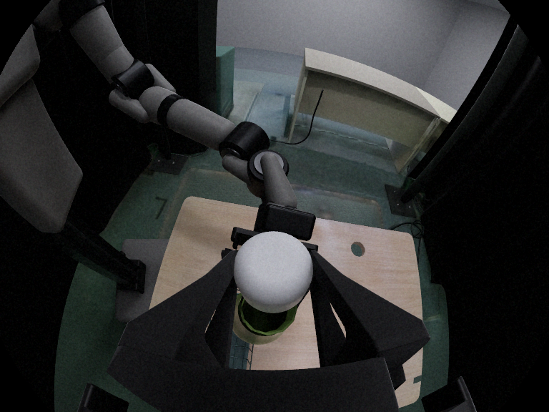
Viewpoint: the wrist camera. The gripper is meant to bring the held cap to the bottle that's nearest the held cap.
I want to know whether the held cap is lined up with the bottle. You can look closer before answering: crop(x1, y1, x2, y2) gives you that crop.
crop(160, 210, 340, 390)
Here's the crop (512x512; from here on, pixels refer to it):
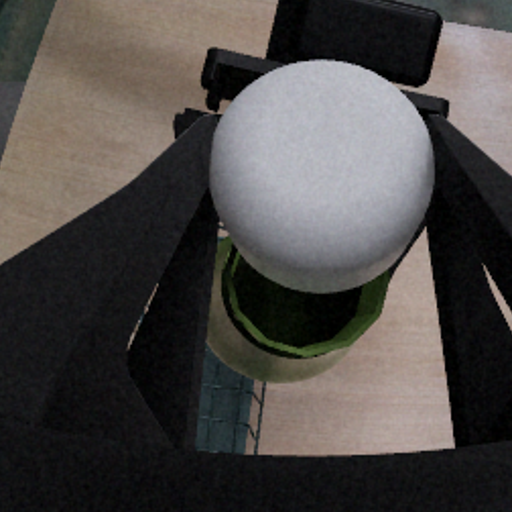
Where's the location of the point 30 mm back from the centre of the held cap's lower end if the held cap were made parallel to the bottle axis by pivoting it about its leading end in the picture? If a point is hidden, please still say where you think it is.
(343, 158)
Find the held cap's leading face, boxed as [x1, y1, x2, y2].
[222, 108, 419, 293]
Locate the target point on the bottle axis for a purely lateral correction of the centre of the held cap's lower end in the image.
(313, 271)
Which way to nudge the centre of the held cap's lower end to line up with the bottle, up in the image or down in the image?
down
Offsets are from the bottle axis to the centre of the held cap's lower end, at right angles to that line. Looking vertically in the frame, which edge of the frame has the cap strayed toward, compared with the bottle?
The top edge
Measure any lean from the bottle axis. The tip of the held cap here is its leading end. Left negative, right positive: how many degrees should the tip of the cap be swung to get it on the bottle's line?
-7°
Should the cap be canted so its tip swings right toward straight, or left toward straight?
Left
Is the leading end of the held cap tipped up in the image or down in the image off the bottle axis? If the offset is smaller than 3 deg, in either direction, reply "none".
down
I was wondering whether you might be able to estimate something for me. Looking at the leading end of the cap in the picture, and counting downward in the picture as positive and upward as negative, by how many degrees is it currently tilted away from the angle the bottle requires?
+5°
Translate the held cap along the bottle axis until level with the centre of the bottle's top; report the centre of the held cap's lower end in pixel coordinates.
(315, 204)
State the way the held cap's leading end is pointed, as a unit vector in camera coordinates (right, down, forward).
[-0.02, 0.61, 0.79]
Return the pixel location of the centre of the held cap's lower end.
(321, 196)
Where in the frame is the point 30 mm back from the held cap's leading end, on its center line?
(323, 143)
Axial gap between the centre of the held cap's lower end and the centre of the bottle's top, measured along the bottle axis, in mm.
Hard to tell when looking along the axis: about 0 to 15 mm. A side view would settle it.
